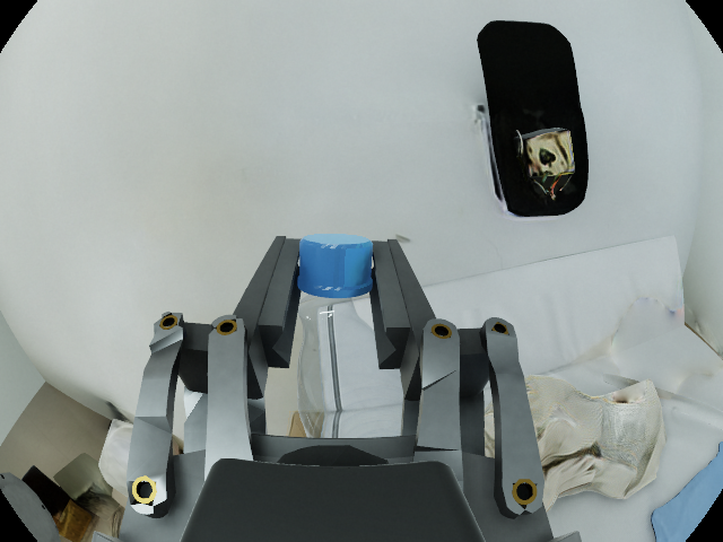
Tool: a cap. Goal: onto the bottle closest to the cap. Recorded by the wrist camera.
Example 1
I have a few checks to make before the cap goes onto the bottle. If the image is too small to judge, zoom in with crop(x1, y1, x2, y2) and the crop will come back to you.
crop(260, 190, 410, 340)
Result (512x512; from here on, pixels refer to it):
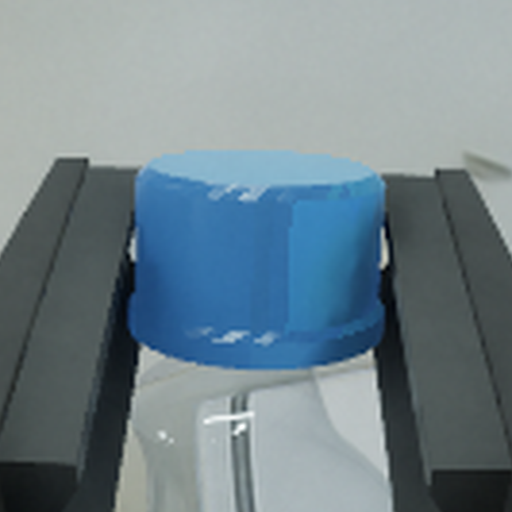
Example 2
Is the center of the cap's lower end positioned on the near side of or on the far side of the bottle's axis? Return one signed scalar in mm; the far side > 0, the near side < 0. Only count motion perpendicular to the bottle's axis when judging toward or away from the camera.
-3
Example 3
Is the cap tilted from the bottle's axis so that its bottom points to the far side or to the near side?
Near side
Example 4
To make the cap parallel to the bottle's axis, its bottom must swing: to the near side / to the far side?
Far side
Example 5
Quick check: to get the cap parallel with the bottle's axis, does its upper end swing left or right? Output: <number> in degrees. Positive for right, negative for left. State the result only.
-17
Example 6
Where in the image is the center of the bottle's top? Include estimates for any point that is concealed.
[218, 382]
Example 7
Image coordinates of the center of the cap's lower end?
[256, 325]
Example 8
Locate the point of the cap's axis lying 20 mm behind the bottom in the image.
[261, 172]
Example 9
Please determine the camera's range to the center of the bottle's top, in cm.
13.4 cm
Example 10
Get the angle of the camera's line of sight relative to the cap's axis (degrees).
72°
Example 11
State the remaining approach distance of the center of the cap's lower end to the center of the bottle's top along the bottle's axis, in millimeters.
8 mm
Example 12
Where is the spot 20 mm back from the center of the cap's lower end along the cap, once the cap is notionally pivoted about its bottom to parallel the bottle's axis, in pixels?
[216, 184]
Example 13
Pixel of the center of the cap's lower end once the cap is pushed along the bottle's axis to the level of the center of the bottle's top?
[270, 377]
